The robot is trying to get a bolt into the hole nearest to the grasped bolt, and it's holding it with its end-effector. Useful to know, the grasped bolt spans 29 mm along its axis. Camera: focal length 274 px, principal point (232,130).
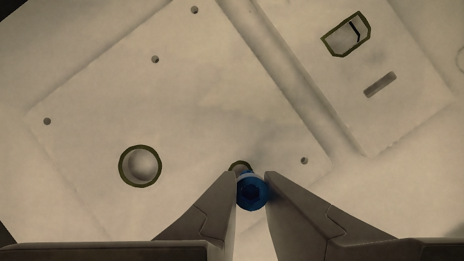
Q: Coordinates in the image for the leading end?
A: (247,178)
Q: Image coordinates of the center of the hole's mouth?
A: (240,173)
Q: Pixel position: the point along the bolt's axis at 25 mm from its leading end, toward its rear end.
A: (250,192)
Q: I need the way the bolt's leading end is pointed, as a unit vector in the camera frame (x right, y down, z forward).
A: [0.02, -0.02, 1.00]
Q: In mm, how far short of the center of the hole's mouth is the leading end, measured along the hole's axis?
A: Can't tell exactly when looking along the axis: about 0 to 12 mm. A look from the side would settle it.
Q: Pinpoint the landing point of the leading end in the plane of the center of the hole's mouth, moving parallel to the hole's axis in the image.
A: (247,175)
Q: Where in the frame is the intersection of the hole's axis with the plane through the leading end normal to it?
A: (240,176)
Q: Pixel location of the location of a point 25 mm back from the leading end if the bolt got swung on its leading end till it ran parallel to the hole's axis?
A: (250,192)
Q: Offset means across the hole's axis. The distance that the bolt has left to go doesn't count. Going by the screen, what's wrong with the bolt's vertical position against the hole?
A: It's low
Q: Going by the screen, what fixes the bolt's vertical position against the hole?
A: Bring it higher
